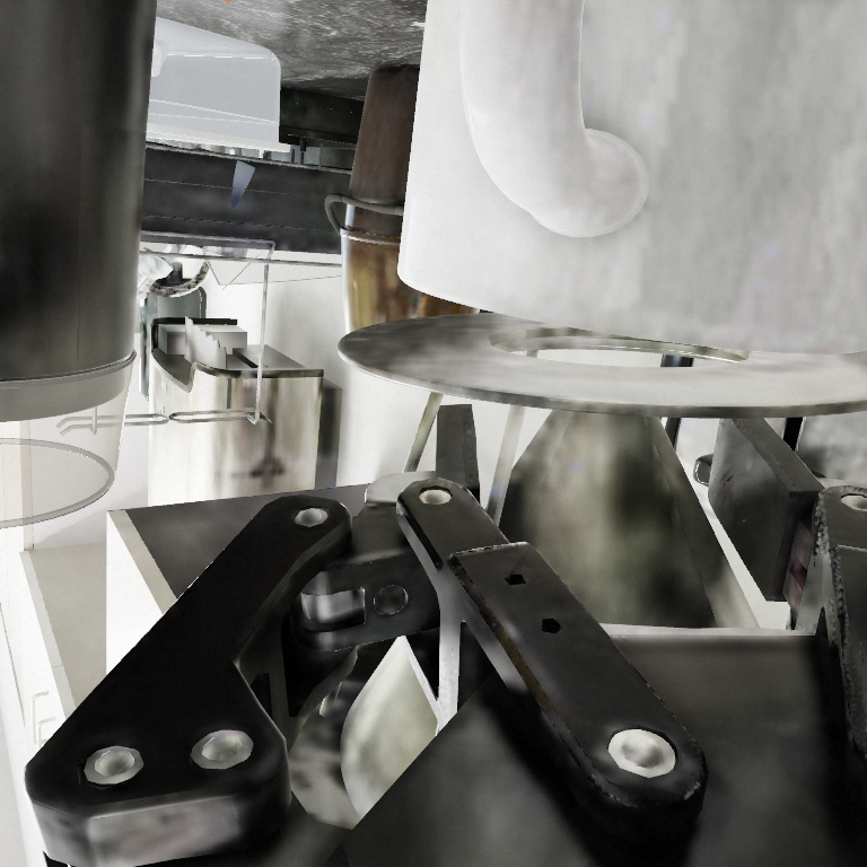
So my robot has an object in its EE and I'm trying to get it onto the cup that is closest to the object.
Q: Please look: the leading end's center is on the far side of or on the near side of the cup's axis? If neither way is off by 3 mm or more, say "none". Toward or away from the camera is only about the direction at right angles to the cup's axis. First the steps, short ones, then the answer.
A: Leading end at (616, 343), cup at (625, 303)
Gap along the axis ≈ 8.0 mm
Pushed straight on, it lands at (624, 299)
Its miss has a component of 3.9 px to the far side
Scale that way ≈ 0.6 px/mm
Offset = 3.9 / 0.6 = 6.5 mm
So: Far side

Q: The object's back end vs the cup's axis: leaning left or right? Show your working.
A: Leading end at (616, 343)
50 mm back along its center line: (597, 595)
If it were straight, that would be at (571, 590)
The difference has a component of 26.4 px right
At about 5.17 px/mm, that's 26.4 / 5.17 = 5.1 mm
Its back end leans asin(5.1 / 50) = 6° that way, so its leading end points left
So: Right

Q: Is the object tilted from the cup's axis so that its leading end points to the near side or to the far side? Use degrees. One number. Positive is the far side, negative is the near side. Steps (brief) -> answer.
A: Leading end at (616, 343)
50 mm back along its center line: (597, 595)
If it were straight, that would be at (571, 590)
The difference has a component of 0.7 px to the near side
At about 2.24 px/mm, that's 0.7 / 2.24 = 0.3 mm
Its back end leans asin(0.3 / 50) = 0° that way
So: 0
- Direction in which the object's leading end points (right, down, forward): [0.02, -0.97, -0.26]
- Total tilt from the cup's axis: 6°
